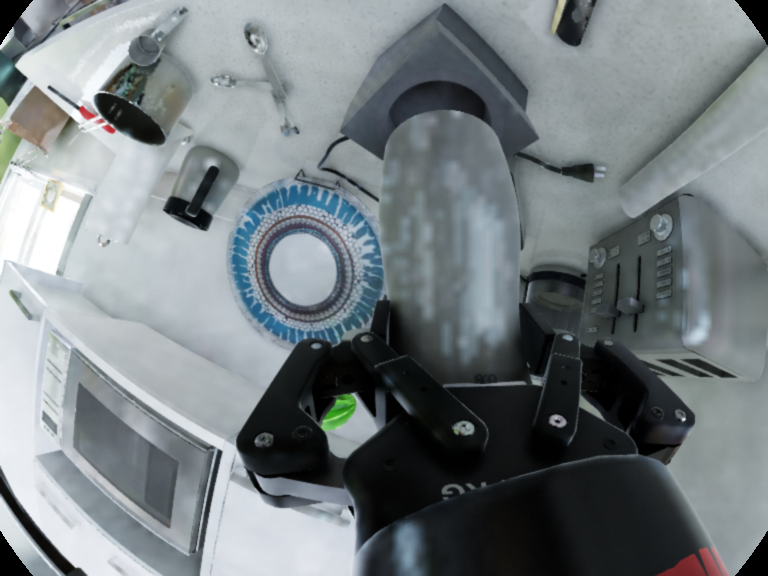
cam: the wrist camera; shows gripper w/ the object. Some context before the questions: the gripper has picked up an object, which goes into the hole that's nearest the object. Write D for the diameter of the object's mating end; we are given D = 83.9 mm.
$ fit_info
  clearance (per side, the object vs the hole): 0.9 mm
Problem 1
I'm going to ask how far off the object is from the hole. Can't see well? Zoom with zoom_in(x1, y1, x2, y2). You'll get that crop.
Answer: zoom_in(140, 40, 610, 510)
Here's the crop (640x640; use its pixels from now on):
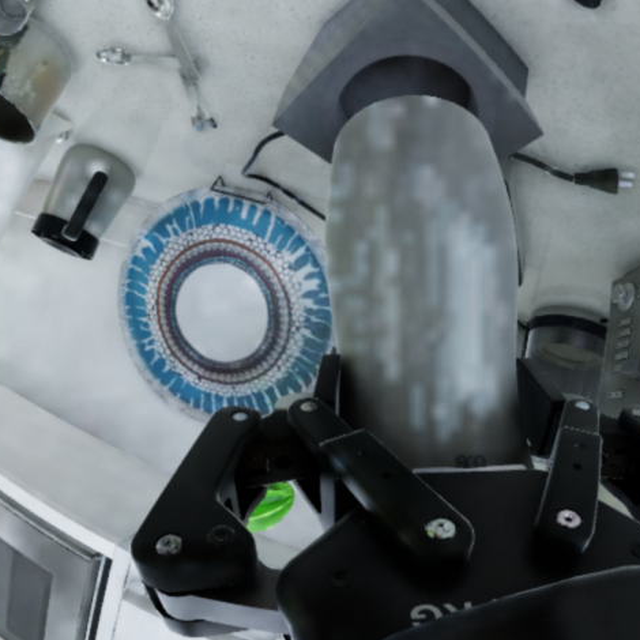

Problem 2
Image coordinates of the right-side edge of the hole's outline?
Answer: (478,115)

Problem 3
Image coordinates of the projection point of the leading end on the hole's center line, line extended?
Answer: (412,161)

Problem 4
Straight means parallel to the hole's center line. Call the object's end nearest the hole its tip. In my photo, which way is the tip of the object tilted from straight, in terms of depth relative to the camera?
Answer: Toward the camera

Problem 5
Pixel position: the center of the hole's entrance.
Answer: (407,119)

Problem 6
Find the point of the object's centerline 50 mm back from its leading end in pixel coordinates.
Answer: (419,231)

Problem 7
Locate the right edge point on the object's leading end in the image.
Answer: (487,147)

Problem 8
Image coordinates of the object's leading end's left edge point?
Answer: (337,159)

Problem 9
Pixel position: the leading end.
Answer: (412,151)

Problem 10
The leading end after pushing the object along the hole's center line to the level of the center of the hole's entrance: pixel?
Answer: (407,110)

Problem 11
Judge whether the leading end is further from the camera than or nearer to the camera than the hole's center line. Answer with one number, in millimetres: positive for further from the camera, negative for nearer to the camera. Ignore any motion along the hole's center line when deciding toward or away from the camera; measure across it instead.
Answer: -6.1

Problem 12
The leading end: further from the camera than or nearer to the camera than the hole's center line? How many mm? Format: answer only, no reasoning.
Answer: nearer, 6.1 mm
